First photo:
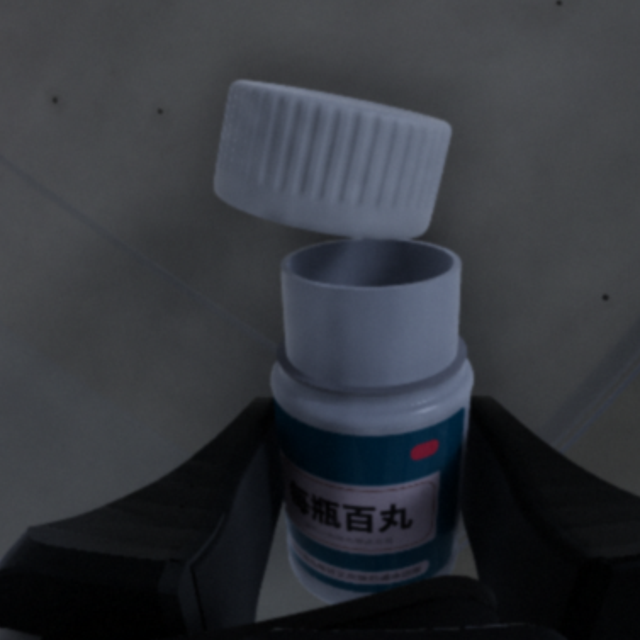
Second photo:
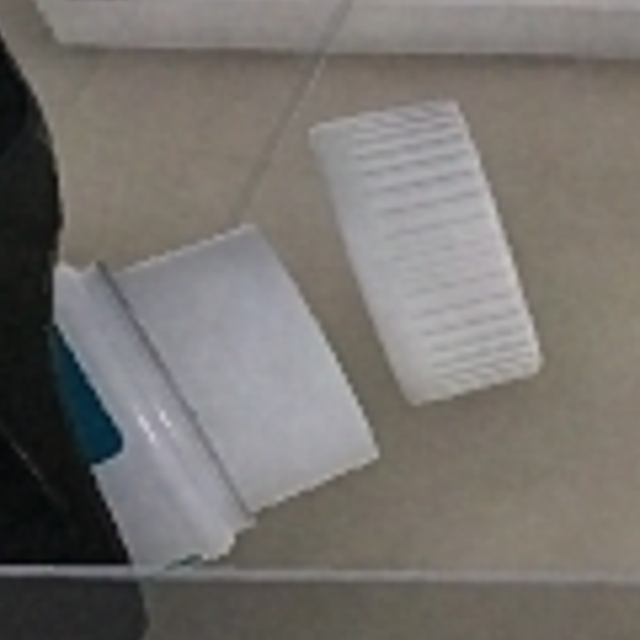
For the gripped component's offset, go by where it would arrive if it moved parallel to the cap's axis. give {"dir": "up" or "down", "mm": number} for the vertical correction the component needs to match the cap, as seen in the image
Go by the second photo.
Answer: {"dir": "up", "mm": 7.4}
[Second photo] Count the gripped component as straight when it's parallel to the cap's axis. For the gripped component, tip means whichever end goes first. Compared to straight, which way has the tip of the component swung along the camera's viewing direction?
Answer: Away from the camera
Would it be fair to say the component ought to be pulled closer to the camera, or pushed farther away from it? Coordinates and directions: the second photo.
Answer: pushed
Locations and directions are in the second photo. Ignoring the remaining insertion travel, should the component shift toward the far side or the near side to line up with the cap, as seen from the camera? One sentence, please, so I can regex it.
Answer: It should shift toward the far side.
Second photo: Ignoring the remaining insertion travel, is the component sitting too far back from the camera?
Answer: No.
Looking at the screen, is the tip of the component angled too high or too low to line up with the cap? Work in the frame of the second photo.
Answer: Too high
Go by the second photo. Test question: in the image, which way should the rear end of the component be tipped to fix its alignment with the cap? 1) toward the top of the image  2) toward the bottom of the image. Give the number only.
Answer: 1
